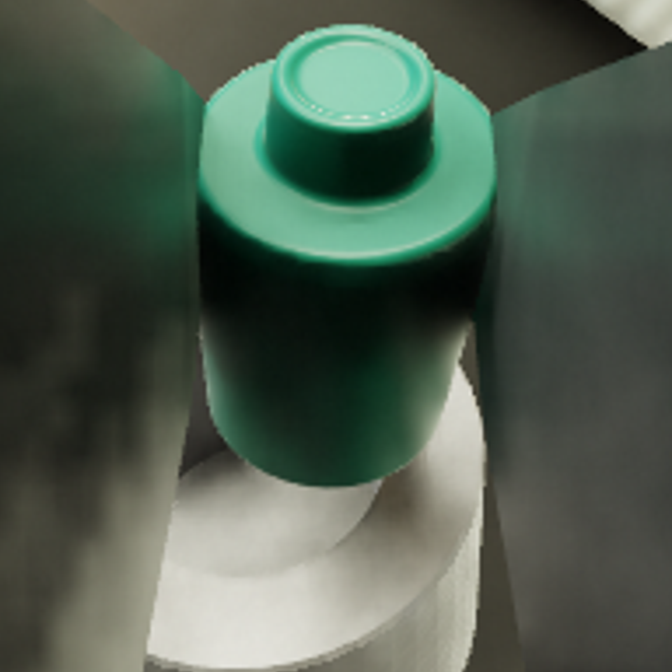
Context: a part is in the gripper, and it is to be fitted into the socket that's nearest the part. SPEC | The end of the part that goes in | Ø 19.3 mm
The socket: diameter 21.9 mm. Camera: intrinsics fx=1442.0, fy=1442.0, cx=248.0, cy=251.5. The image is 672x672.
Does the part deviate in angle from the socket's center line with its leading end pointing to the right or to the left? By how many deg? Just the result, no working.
6° left
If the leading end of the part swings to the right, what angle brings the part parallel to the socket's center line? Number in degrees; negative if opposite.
6
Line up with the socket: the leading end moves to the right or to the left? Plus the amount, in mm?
6.4 mm left
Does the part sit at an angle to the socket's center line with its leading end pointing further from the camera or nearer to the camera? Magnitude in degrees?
5° nearer
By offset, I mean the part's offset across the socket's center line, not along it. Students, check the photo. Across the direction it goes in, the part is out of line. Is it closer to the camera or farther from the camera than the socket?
Closer
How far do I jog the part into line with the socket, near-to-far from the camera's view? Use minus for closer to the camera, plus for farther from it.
+1.3 mm
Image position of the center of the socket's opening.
(245, 445)
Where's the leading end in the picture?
(325, 393)
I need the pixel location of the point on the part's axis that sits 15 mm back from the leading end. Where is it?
(335, 249)
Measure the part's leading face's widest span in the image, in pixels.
237
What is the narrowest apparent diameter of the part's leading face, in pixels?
188
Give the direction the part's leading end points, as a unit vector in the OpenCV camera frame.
[0.00, 0.69, 0.72]
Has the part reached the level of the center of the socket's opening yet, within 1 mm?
No
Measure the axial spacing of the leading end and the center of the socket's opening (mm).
7.5
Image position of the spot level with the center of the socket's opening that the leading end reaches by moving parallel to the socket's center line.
(331, 446)
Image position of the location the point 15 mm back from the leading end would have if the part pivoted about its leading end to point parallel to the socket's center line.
(311, 266)
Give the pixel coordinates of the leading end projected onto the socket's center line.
(235, 392)
